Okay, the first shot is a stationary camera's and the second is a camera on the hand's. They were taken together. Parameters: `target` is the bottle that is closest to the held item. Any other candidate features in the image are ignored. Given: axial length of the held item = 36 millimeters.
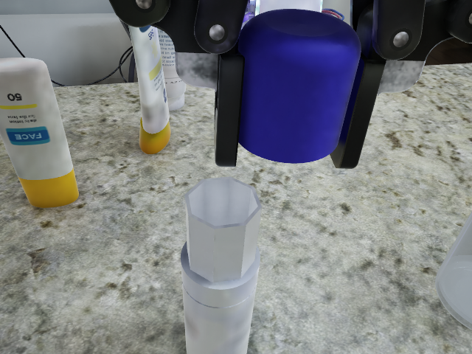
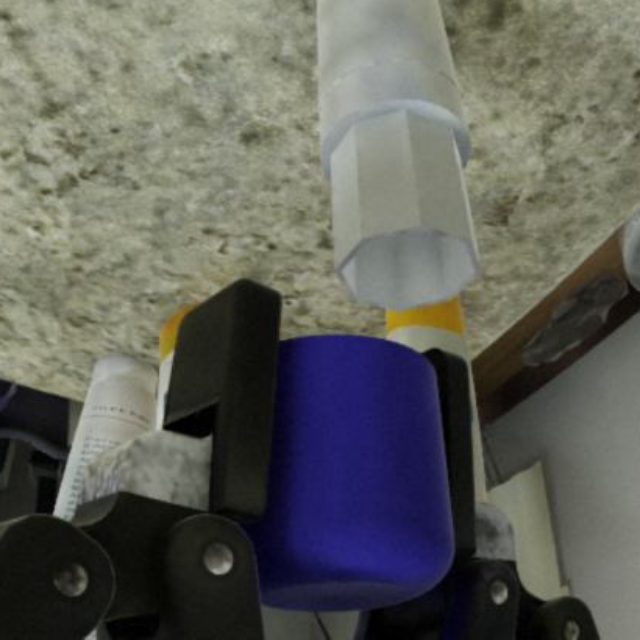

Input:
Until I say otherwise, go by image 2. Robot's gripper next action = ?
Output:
Shift the held item 16 mm right and 13 mm to the far side. Then push it straight on.
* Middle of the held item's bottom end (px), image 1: (285, 130)
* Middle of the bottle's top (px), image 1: (222, 200)
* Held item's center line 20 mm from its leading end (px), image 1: (293, 75)
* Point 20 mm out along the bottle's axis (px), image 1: (224, 159)
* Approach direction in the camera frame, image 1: [-0.06, 0.78, 0.63]
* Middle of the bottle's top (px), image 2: (409, 272)
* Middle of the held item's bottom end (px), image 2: (327, 389)
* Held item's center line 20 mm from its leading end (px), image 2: (331, 500)
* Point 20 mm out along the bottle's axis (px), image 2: (417, 357)
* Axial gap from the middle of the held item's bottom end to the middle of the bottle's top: 32 mm
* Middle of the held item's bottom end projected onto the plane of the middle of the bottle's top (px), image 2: (326, 240)
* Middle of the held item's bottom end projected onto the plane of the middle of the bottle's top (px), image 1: (273, 199)
